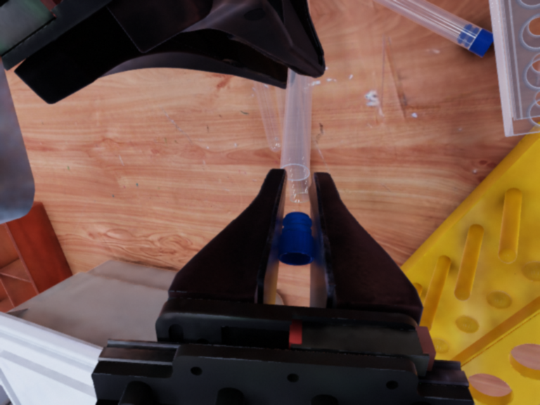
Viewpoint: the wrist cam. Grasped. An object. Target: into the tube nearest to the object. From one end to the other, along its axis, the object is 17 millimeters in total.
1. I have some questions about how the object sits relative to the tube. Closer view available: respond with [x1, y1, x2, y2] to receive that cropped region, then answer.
[190, 120, 360, 290]
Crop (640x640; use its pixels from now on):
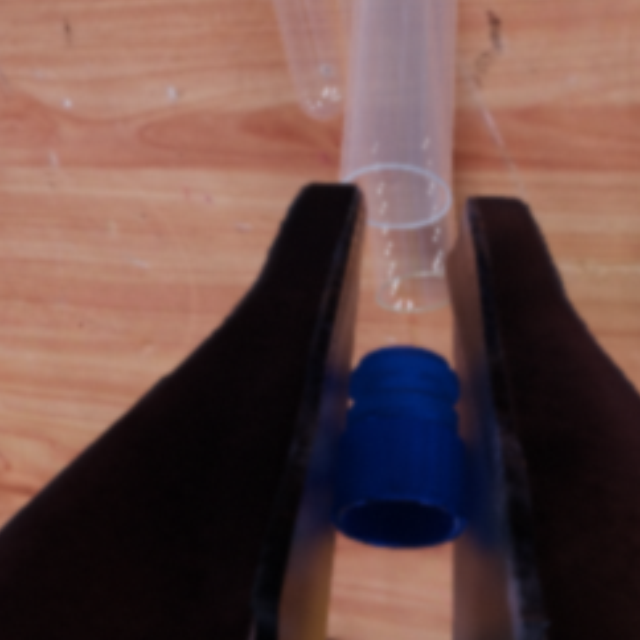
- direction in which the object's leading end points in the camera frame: [0.07, -0.87, 0.49]
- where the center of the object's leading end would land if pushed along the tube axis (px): (412, 198)
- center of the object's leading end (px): (404, 367)
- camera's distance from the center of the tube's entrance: 17.2 cm
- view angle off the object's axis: 62°
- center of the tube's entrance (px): (394, 198)
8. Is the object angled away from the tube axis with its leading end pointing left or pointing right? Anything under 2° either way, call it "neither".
neither
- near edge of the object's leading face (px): (406, 341)
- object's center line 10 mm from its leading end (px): (401, 459)
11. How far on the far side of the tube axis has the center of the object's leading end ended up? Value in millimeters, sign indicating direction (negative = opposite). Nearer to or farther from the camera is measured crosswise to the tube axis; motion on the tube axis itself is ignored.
-0.2
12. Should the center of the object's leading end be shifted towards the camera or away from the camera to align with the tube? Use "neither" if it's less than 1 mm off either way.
neither
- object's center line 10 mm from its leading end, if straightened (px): (400, 460)
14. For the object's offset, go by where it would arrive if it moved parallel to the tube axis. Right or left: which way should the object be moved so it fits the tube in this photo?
left
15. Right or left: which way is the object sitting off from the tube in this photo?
right
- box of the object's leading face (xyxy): [350, 341, 459, 392]
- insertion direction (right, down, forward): [0.07, -0.87, 0.48]
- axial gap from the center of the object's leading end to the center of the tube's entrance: 20.1 mm
